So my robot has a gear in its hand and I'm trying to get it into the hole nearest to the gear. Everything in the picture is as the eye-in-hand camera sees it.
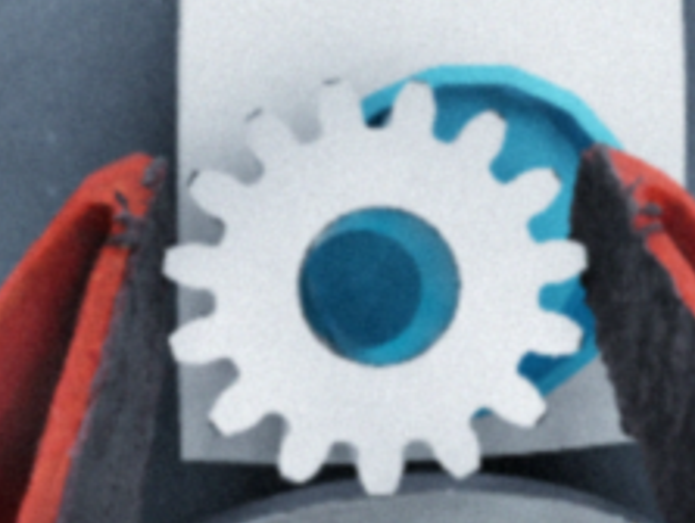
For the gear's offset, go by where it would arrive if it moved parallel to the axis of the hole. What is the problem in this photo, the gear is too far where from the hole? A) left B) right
A

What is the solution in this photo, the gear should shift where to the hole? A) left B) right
B

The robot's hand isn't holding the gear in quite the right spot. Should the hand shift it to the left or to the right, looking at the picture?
It should shift it to the right.

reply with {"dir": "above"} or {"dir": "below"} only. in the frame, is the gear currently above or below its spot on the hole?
{"dir": "below"}

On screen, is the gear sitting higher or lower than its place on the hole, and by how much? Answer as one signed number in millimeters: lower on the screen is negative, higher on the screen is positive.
-3.3 mm

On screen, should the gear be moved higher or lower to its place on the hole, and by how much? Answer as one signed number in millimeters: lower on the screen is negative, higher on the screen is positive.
+3.3 mm

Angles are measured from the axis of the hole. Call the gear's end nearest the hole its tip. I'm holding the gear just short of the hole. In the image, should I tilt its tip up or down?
Up

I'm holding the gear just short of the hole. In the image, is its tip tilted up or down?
Down

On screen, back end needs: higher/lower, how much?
Lower, 14°
